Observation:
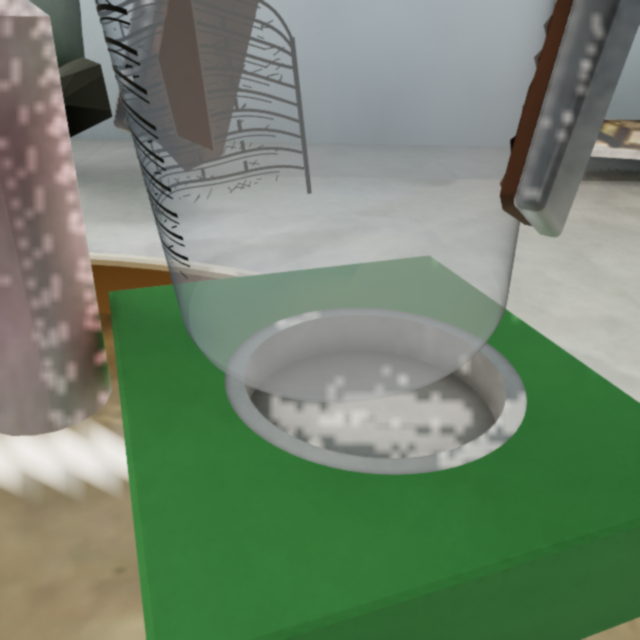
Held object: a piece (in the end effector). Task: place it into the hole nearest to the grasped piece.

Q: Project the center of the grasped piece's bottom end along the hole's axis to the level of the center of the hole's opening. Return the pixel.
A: (336, 412)

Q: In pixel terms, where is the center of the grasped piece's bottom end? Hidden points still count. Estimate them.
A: (342, 293)

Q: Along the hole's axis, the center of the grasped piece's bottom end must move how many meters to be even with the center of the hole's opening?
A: 0.0308 m

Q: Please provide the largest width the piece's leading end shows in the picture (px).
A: 312

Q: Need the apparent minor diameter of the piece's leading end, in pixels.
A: 187

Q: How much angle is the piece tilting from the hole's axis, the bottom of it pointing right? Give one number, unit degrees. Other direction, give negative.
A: 4

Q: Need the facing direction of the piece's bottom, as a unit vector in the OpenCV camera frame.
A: [0.07, 0.78, 0.62]

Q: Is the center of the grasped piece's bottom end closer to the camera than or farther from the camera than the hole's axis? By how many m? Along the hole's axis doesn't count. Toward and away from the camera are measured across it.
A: 0.0188 m closer

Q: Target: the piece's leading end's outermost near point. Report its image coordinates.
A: (332, 407)

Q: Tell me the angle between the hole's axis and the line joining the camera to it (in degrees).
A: 58

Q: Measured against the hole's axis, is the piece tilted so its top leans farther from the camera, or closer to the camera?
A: Closer

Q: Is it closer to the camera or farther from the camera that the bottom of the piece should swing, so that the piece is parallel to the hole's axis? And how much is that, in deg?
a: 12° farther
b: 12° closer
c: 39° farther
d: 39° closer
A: b

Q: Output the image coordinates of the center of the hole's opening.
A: (373, 372)
